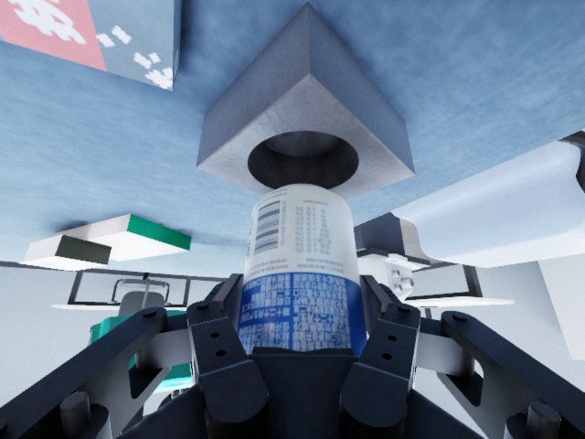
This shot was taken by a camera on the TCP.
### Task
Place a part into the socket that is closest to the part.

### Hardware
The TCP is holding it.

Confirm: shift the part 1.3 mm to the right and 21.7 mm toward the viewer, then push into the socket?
Not yet. Swing the part's back end 10.9° away from the viewer, pivoting on its leading end. Then make that move, and guide it straight in.
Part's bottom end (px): (301, 206)
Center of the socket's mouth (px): (302, 168)
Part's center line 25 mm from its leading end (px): (301, 240)
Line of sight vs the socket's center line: 57.4°
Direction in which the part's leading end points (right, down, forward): [0.02, -0.84, 0.53]
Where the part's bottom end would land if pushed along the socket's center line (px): (300, 185)
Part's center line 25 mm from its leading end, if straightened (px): (301, 242)
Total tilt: 10.9°
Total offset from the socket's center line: 21.7 mm
